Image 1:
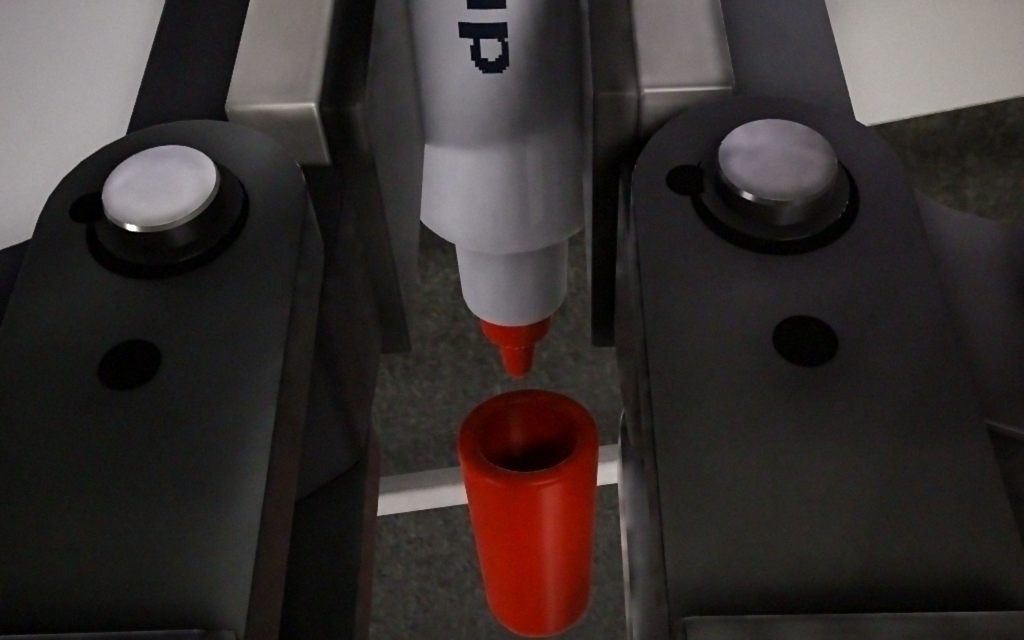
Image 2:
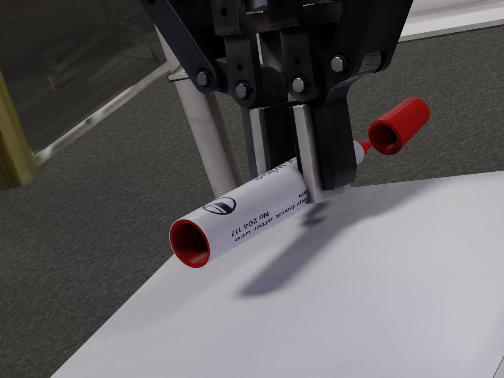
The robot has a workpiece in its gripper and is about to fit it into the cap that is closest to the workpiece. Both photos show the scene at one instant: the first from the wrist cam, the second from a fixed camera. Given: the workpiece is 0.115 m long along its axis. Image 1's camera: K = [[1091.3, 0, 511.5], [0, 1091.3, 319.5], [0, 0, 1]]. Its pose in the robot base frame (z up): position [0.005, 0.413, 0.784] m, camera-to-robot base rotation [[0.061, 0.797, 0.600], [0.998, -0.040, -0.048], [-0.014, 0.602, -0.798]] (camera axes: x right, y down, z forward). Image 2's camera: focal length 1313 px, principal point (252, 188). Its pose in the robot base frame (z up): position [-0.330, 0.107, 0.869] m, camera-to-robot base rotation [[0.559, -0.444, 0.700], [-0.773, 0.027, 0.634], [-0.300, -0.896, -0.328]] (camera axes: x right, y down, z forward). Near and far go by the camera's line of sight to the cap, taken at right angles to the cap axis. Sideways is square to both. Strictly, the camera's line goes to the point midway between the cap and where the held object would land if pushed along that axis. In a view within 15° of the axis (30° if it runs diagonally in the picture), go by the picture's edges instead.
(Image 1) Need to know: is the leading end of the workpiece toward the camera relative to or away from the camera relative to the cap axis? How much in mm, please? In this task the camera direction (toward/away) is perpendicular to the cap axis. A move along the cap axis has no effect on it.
toward, 3 mm
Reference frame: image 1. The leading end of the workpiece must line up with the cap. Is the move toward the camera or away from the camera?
away
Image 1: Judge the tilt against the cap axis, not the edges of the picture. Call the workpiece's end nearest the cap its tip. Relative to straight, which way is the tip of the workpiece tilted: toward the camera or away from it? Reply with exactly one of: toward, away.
away
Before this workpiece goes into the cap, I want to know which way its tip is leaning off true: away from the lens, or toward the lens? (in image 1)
Away from the lens
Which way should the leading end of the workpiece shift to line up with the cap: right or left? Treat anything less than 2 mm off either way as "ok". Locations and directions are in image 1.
ok
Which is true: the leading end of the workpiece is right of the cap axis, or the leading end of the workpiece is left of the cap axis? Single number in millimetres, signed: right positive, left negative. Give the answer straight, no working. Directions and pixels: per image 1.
0
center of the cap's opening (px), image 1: (527, 432)
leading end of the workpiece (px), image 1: (519, 378)
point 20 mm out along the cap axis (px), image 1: (517, 286)
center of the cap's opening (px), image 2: (384, 138)
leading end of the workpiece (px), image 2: (371, 142)
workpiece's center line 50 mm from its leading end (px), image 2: (299, 182)
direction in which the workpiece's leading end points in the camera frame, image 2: [0.61, -0.33, 0.72]
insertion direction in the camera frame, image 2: [0.56, -0.44, 0.70]
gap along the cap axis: 10 mm
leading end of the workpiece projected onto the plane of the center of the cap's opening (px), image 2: (383, 132)
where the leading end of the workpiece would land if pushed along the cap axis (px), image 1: (524, 448)
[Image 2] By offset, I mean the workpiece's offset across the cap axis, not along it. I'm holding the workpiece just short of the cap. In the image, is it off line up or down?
up
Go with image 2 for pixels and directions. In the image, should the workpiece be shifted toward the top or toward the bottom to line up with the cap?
Toward the bottom
